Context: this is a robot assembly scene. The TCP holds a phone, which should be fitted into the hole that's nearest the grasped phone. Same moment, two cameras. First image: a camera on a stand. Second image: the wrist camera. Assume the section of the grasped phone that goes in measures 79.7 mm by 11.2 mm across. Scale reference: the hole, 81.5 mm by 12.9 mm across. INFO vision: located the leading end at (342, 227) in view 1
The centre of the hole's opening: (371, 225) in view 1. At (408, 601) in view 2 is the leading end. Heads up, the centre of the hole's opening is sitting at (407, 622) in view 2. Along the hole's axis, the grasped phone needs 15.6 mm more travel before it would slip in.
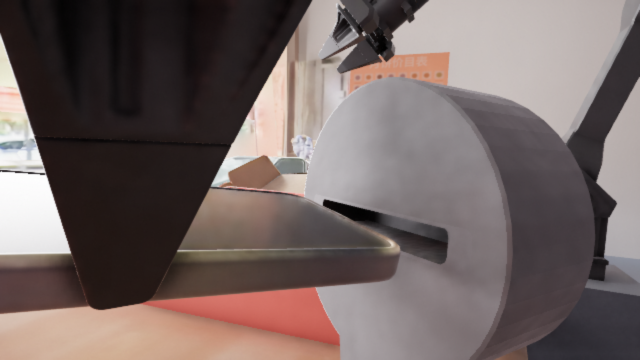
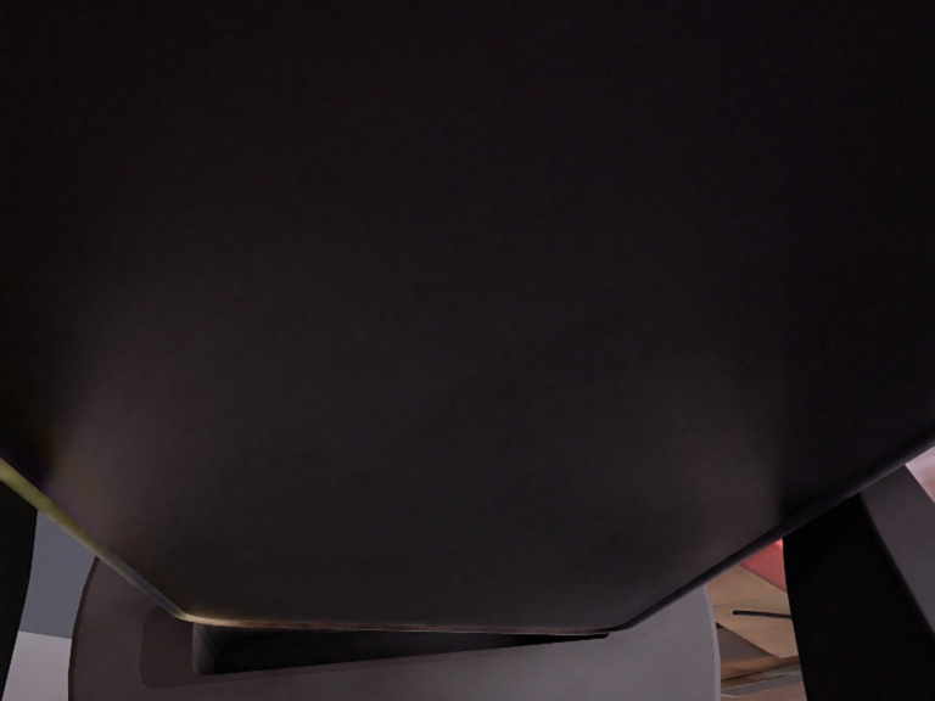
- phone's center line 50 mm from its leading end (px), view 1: (223, 224)
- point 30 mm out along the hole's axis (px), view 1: (311, 230)
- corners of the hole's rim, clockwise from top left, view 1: (323, 198), (448, 229), (446, 266), (322, 222)
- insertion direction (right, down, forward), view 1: [0.86, 0.00, 0.52]
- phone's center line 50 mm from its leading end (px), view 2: (417, 533)
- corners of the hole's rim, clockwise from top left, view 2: (194, 607), (601, 574), (613, 637), (191, 676)
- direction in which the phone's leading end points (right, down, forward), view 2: [-0.08, 0.43, 0.90]
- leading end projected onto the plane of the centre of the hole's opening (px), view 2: (404, 624)
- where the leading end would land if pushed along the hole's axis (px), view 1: (372, 225)
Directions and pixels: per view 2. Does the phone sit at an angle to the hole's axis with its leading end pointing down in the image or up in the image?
up
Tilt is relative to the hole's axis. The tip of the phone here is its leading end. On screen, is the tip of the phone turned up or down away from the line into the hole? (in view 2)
up
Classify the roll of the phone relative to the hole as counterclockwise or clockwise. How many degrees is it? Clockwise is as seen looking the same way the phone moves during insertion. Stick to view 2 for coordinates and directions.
clockwise, 7°
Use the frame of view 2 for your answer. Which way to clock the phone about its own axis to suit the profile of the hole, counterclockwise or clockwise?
counterclockwise
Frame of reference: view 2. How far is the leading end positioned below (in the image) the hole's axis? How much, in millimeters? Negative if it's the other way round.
0
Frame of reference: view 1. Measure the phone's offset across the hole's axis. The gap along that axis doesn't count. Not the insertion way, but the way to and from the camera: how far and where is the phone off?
1 mm too close to the camera
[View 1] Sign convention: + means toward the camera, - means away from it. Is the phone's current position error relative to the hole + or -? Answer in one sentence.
The error is +.
